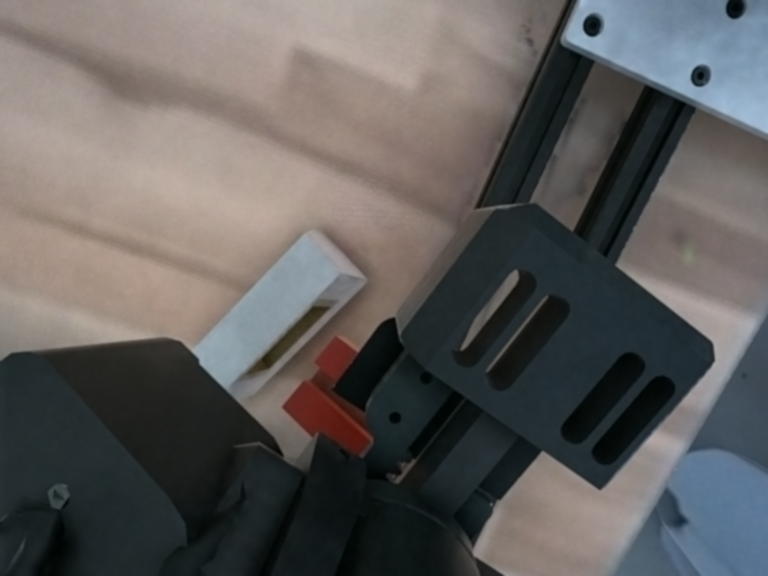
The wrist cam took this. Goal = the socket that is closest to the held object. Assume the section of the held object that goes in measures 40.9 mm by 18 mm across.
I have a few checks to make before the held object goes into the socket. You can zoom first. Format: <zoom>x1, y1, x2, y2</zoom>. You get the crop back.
<zoom>210, 250, 400, 440</zoom>
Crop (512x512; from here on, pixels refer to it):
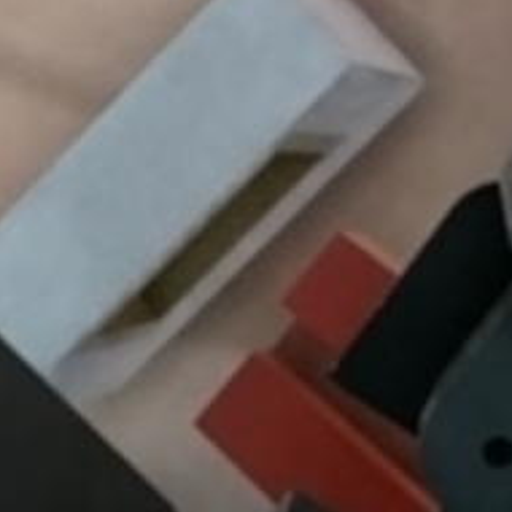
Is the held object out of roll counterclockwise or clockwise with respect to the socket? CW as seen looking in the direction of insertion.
clockwise
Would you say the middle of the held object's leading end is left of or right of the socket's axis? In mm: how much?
0.2 mm left
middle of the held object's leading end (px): (280, 322)
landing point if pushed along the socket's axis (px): (213, 243)
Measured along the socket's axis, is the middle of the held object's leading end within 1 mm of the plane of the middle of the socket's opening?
no
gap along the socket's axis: 18.4 mm
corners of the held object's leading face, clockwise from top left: (337, 228), (364, 234), (227, 408), (187, 419)
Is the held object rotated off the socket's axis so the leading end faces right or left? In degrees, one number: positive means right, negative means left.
-8
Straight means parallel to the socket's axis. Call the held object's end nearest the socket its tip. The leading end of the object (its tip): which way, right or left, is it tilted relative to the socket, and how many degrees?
Left, 8°
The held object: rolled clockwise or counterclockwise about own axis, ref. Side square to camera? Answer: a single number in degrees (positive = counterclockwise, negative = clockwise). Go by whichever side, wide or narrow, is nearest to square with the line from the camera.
13
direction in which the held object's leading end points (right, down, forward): [-0.77, -0.60, 0.23]
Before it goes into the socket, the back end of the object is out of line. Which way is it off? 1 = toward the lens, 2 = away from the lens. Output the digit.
1
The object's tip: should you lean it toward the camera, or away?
toward
